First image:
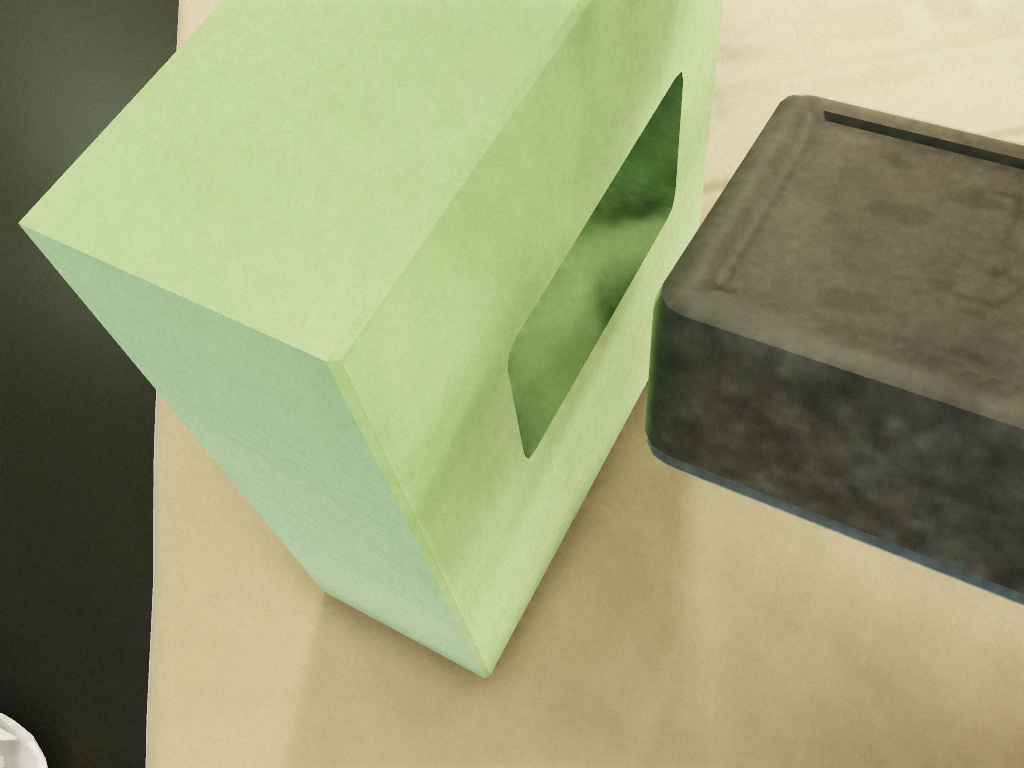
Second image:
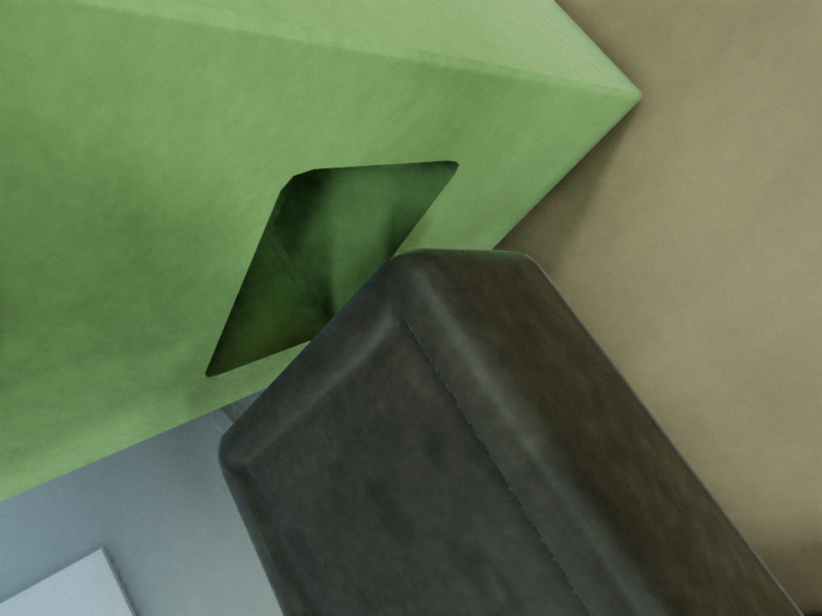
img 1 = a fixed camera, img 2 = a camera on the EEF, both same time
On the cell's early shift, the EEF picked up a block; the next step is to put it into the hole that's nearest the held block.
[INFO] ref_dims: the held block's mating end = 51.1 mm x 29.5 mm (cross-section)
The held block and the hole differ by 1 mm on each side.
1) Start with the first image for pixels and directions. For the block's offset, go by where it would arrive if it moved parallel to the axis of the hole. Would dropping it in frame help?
Yes
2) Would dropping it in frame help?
Yes
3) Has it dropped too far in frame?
No
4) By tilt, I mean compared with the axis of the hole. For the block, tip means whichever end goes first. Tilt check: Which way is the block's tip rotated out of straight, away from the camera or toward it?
The tip is rotated 2.4° away from the camera.
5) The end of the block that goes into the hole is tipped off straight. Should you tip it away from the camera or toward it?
toward
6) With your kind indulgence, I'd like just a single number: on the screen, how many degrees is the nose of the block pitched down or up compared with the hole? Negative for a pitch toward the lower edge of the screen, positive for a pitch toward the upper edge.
-2.6°
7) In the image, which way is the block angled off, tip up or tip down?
Tip down
